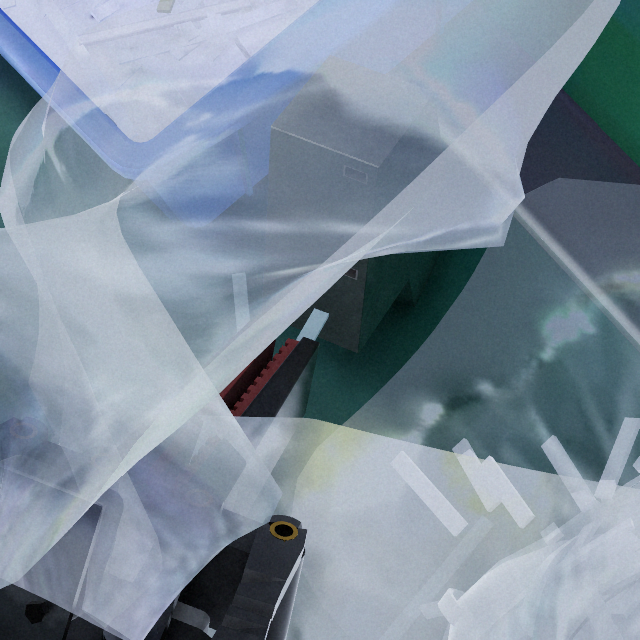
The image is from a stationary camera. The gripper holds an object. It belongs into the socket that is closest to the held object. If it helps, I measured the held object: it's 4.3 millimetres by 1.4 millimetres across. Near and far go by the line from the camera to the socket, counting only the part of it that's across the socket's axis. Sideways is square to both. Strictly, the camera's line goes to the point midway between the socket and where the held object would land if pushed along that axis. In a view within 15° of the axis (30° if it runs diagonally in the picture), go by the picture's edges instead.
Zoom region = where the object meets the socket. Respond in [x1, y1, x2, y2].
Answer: [260, 230, 390, 360]
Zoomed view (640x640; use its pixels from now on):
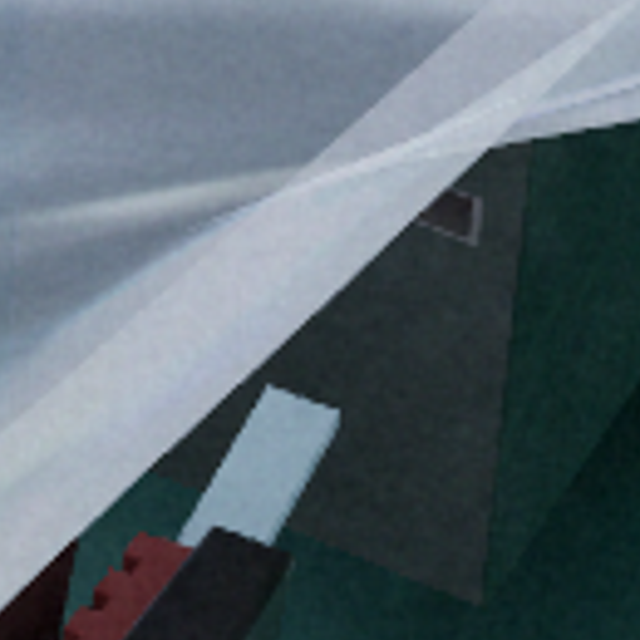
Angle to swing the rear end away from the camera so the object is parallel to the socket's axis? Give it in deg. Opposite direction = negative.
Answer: 3
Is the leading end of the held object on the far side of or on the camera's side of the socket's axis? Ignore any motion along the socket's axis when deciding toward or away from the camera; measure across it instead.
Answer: camera's side
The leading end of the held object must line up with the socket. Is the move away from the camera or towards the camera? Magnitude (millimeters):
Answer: away, 1.1 mm
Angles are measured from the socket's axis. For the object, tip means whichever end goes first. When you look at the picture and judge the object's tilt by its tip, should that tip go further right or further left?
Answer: The tip should go further right.
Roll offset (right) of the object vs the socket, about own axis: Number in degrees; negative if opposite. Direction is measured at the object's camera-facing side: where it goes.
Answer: 2
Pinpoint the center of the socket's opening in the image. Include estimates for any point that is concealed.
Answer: (423, 201)
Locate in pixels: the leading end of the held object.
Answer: (302, 407)
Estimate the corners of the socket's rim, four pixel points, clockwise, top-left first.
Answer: (377, 162), (473, 200), (469, 239), (373, 201)
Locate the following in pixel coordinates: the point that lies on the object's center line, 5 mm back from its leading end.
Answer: (268, 465)
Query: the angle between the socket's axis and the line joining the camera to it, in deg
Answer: 49°
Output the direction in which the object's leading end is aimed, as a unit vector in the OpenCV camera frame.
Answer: [0.37, -0.64, 0.67]
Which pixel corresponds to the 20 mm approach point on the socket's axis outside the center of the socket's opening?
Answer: (263, 423)
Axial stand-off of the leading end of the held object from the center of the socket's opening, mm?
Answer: 18.4 mm
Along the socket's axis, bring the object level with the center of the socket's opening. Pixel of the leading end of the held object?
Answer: (448, 203)
